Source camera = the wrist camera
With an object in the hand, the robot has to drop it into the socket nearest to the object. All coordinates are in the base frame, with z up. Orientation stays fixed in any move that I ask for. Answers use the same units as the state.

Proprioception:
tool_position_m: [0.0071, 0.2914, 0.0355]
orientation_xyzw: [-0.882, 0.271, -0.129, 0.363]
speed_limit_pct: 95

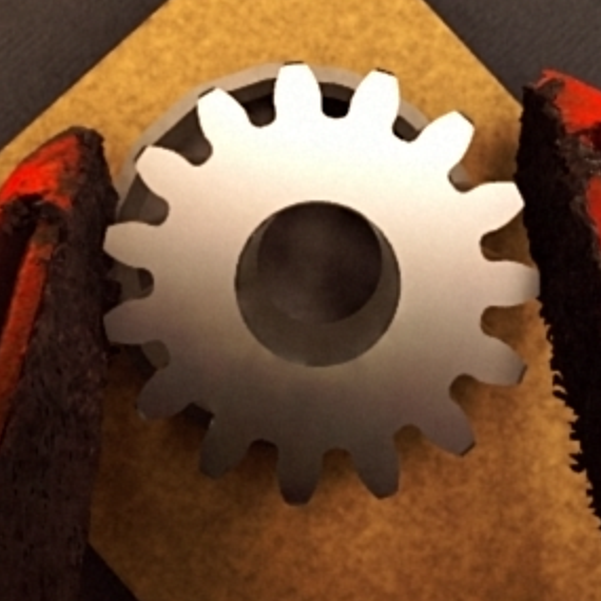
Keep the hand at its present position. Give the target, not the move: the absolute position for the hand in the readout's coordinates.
[0.0071, 0.2914, 0.0355]
